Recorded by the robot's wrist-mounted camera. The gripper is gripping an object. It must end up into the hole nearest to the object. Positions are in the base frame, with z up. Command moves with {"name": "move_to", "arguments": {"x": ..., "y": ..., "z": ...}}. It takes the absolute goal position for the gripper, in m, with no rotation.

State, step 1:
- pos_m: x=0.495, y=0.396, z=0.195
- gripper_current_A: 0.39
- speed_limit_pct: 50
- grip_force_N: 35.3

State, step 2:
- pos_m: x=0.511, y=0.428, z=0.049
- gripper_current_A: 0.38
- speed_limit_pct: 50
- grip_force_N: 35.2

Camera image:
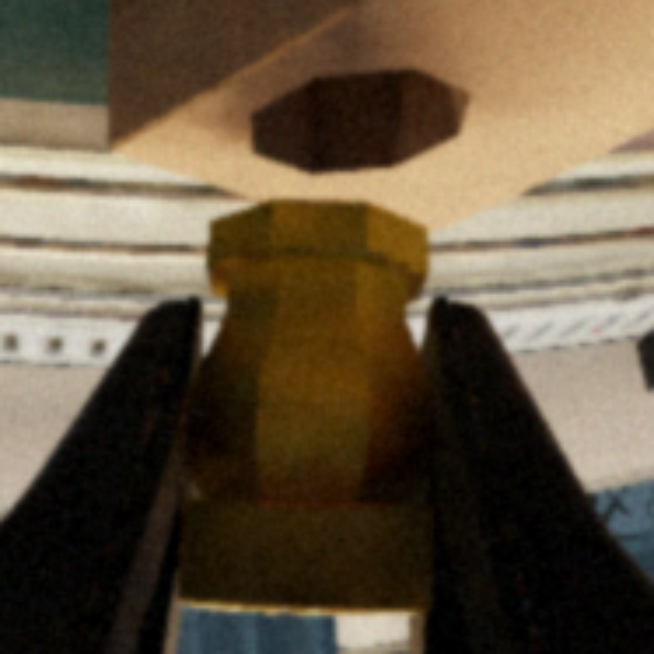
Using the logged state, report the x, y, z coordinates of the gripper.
x=0.511, y=0.428, z=0.049
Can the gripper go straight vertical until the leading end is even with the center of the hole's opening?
{"name": "move_to", "arguments": {"x": 0.511, "y": 0.428, "z": 0.036}}
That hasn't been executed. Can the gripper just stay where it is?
{"name": "move_to", "arguments": {"x": 0.511, "y": 0.428, "z": 0.049}}
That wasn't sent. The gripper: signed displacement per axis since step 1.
x=0.016, y=0.032, z=-0.146
